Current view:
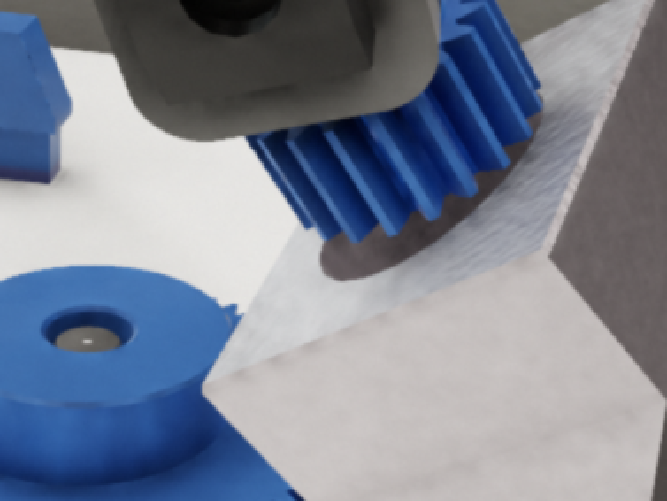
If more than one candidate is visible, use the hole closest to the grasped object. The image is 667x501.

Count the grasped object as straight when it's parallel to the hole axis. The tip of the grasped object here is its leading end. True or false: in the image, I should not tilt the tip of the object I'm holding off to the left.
True
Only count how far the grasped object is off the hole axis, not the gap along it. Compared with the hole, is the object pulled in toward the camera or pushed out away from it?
Pulled in
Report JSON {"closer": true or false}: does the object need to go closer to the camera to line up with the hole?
{"closer": false}
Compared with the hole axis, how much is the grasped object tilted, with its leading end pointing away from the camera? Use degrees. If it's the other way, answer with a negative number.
+10
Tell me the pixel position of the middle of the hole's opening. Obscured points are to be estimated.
[429, 179]
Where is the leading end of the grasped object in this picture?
[418, 147]
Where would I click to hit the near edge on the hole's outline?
[463, 220]
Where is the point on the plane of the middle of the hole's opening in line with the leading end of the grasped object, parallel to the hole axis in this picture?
[448, 183]
